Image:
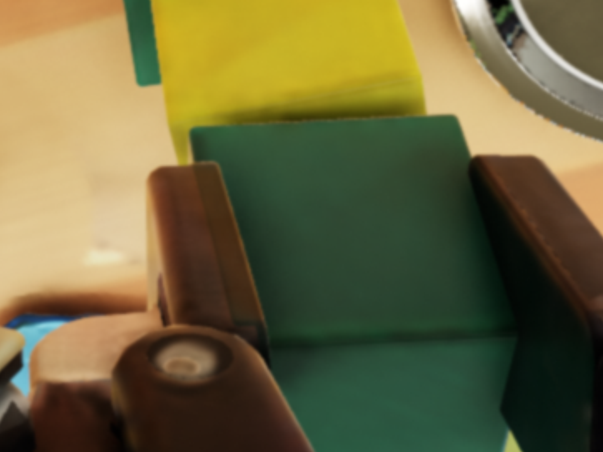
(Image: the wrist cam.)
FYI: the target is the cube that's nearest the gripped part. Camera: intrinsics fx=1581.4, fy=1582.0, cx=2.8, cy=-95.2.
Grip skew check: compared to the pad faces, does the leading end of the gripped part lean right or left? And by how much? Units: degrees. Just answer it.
1.2° left
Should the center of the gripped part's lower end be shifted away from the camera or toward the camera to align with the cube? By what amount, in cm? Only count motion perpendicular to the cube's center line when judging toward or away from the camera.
0.27 cm away
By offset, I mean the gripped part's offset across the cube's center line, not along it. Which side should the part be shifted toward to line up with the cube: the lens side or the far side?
the far side
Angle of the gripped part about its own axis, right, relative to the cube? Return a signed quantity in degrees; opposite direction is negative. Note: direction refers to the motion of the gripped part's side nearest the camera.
10.4
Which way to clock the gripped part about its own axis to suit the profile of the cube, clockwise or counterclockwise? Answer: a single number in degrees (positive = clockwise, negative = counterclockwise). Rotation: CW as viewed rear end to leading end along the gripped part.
-10.4
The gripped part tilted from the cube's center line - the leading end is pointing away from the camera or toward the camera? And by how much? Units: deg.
0.4° toward
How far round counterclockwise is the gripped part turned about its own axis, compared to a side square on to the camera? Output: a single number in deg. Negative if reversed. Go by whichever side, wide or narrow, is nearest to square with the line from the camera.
-12.7
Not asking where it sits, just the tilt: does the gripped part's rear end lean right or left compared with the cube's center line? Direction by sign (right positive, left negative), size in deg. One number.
0.5
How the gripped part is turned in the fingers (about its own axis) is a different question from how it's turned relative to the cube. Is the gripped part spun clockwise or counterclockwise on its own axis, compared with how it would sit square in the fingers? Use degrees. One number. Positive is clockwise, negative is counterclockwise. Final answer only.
-0.6
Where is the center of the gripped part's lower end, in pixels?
[313, 208]
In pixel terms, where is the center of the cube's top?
[312, 193]
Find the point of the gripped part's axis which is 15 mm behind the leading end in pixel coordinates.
[338, 316]
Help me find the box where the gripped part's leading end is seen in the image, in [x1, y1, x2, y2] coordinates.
[182, 110, 458, 298]
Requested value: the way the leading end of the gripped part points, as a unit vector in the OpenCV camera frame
[-0.02, -0.60, 0.80]
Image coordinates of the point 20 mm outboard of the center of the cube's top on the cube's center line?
[343, 333]
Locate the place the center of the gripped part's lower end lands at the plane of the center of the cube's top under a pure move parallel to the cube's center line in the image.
[306, 178]
